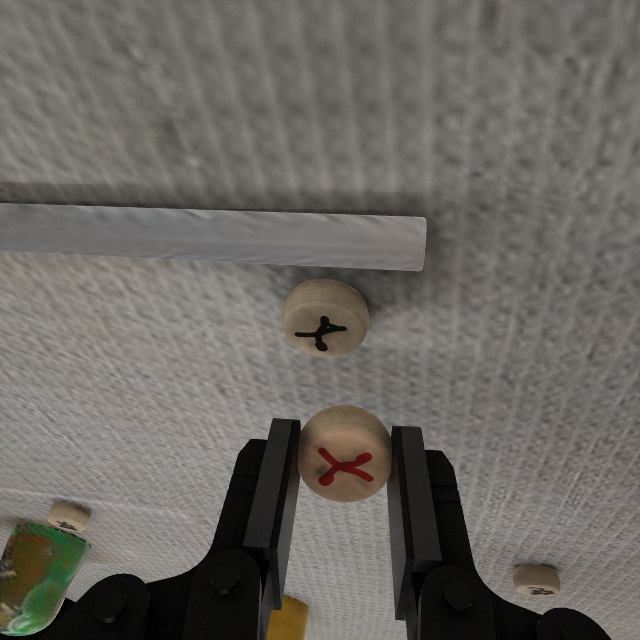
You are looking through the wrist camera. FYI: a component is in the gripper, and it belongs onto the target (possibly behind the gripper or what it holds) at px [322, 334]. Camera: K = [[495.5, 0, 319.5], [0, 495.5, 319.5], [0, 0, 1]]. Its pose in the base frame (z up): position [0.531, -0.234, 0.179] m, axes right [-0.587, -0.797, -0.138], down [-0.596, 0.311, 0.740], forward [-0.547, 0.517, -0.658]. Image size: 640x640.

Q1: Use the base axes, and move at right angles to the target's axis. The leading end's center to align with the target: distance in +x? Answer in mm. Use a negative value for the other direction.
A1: 17.3

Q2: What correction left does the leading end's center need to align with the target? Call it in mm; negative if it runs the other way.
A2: 10.4

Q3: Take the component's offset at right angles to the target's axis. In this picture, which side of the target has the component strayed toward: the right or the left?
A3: It has strayed toward the right.

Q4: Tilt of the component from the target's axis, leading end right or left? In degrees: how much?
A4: left, 1°

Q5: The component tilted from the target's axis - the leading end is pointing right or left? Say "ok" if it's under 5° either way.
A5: ok

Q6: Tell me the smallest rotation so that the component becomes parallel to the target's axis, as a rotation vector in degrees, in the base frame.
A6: [-19, -20, 0]

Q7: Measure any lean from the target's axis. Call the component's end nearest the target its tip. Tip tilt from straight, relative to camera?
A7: 27° away from the camera.

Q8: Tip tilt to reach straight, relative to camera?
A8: 27° toward the camera.

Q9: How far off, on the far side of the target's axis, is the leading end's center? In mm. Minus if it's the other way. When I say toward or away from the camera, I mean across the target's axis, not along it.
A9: 13.8

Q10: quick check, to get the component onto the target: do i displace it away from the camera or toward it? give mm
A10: toward the camera, 13.8 mm

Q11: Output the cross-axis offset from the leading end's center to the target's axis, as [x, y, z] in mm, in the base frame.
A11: [17.3, -0.8, 0.0]
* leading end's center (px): (345,440)
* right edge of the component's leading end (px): (388,447)
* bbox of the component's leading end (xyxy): [301, 402, 389, 477]
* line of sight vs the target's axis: 50°
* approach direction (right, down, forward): [0.14, -0.74, 0.66]
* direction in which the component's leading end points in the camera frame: [0.07, -0.36, 0.93]
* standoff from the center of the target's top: 24.3 mm
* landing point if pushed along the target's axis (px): (353,368)
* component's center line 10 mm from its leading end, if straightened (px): (341,476)
